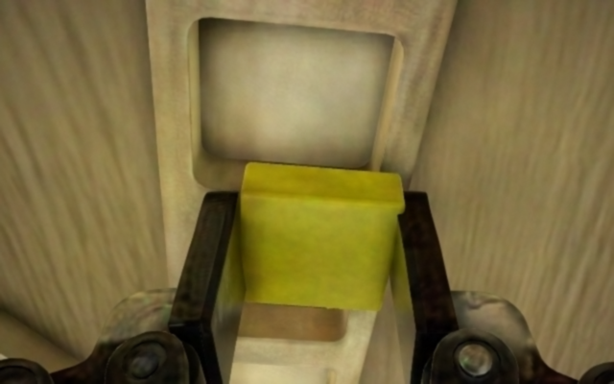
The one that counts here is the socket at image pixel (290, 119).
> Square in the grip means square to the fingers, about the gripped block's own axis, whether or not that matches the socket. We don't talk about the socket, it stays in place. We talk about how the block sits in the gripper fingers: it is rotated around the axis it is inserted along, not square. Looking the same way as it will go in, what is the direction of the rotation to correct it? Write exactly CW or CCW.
CCW

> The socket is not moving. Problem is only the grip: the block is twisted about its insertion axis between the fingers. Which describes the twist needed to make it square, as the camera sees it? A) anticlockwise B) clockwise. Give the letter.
A

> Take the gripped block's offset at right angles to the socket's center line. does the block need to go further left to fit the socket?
yes

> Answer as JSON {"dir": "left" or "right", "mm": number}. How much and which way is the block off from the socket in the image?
{"dir": "right", "mm": 5.6}

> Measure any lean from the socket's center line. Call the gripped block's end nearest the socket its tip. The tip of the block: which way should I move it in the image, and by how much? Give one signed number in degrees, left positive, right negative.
1.7°

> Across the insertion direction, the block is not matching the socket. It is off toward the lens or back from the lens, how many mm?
Back from the lens, 24.3 mm.
